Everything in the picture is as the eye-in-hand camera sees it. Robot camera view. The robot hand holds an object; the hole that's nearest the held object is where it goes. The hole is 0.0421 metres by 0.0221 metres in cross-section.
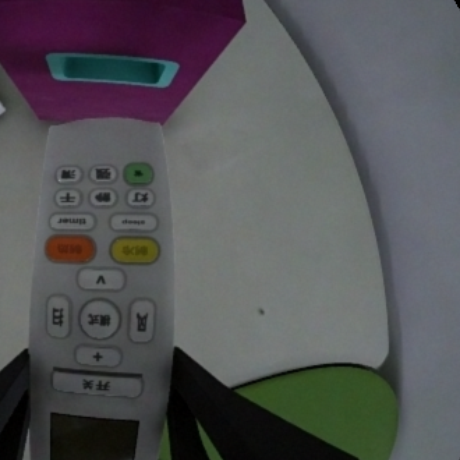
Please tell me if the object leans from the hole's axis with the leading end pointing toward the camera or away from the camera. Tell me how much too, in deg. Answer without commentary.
away, 8.2 degrees
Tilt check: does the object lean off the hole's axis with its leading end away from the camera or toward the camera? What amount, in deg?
away, 8.2 degrees
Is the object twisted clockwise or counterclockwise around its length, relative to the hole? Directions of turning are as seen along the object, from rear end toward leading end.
counterclockwise
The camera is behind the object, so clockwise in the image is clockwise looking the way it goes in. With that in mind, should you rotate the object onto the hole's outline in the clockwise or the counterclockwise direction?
Rotate it in the clockwise direction.
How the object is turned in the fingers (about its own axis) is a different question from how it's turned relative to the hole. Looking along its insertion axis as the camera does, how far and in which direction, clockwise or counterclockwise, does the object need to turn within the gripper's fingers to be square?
It needs to turn 7.8° clockwise in the fingers.
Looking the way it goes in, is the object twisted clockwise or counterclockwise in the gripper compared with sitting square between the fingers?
It's twisted counterclockwise in the gripper.
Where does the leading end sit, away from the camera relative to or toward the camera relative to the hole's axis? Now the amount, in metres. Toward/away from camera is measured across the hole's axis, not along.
toward, 0.0126 m
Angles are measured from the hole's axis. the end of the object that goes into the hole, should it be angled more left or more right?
right
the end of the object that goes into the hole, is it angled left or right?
left
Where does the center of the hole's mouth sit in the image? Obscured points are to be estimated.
x=111, y=70
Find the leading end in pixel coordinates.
x=106, y=126
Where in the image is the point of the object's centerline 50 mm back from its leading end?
x=104, y=267
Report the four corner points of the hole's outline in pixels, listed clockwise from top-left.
x=58, y=56, x=167, y=64, x=157, y=84, x=64, y=78
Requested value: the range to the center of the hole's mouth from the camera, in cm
13.6 cm
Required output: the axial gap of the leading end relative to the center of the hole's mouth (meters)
0.0288 m
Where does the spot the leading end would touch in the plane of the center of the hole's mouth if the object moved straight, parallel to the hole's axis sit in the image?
x=109, y=56
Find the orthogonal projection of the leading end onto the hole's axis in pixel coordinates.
x=108, y=134
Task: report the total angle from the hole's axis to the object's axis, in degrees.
8.9 degrees
